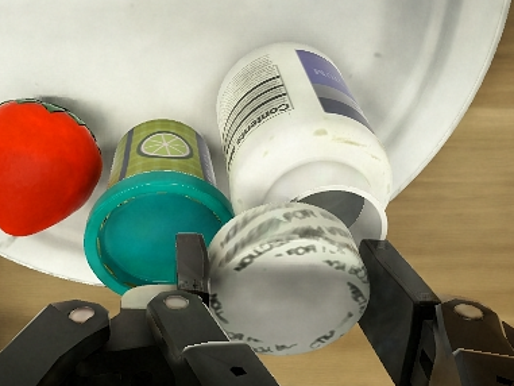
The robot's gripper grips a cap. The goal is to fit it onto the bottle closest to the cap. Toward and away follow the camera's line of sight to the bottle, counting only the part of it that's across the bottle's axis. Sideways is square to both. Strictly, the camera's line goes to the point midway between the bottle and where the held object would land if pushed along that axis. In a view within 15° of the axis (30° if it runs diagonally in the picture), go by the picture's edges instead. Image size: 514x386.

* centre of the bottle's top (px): (326, 236)
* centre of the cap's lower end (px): (278, 258)
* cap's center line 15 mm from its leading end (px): (287, 297)
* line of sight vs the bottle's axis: 40 degrees
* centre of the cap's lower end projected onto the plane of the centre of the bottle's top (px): (277, 252)
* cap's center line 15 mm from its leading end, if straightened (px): (288, 297)
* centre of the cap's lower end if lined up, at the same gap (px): (328, 242)
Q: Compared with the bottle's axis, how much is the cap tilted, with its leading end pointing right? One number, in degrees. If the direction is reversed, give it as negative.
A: +1
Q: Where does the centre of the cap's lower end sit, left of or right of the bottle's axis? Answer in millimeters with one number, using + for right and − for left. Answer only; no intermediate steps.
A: -13.4
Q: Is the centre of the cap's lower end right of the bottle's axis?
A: no
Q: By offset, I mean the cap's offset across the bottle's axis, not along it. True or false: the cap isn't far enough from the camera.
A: False
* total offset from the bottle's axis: 13.5 mm
